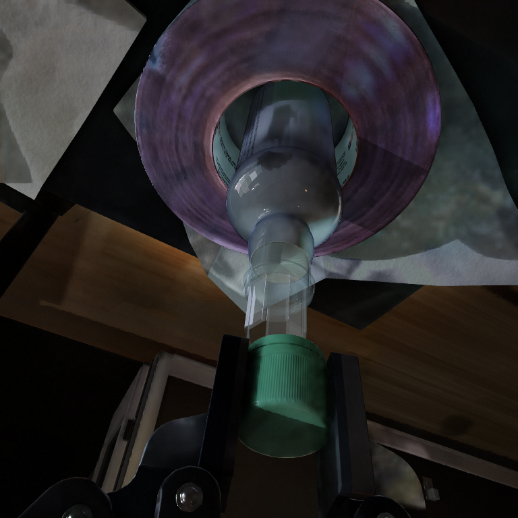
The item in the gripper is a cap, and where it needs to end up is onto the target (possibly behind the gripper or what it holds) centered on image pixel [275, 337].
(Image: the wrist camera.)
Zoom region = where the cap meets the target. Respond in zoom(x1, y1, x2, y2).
zoom(180, 270, 410, 500)
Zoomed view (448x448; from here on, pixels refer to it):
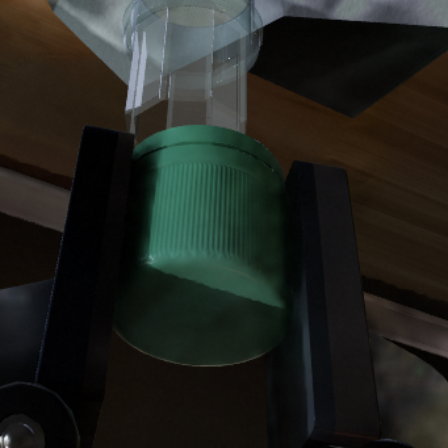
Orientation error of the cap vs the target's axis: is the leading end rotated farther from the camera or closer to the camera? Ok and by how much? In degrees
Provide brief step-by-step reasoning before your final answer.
If it were straight, the cap would be seen about 59° from end-on
It's seen about 49° from end-on
Its back end leans 59 - 49 = 10° closer to the camera, so its leading end points farther from the camera
Final answer: Farther, 10 degrees
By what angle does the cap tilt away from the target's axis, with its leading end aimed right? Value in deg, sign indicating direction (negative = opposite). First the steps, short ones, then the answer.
Leading end at (202,181)
20 mm back along its center line: (198,300)
If it were straight, that would be at (197,312)
The difference has a component of 0.3 px right
At about 7.53 px/mm, that's 0.3 / 7.53 = 0.0 mm
Its back end leans asin(0.0 / 20) = 0° that way
Final answer: 0
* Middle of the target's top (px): (185,132)
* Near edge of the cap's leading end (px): (206,123)
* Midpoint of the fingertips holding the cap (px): (202,183)
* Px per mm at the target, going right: 6.2
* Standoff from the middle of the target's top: 8.6 mm
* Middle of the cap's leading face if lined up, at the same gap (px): (182,179)
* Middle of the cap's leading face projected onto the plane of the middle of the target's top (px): (204,134)
